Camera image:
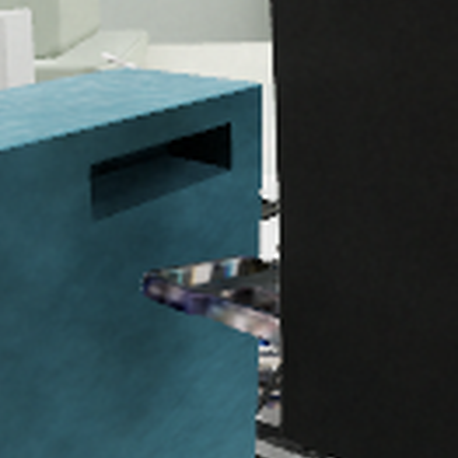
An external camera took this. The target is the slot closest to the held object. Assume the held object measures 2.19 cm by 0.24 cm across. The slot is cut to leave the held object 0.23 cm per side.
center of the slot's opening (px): (168, 167)
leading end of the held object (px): (193, 270)
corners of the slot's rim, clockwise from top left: (88, 165), (231, 121), (232, 169), (92, 223)
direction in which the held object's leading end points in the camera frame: [-0.76, -0.11, 0.64]
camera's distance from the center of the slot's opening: 8.7 cm
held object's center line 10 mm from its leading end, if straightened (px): (259, 293)
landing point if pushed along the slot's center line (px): (157, 257)
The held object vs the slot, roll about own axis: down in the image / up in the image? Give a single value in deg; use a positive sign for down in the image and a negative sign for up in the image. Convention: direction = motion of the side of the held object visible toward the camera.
-14
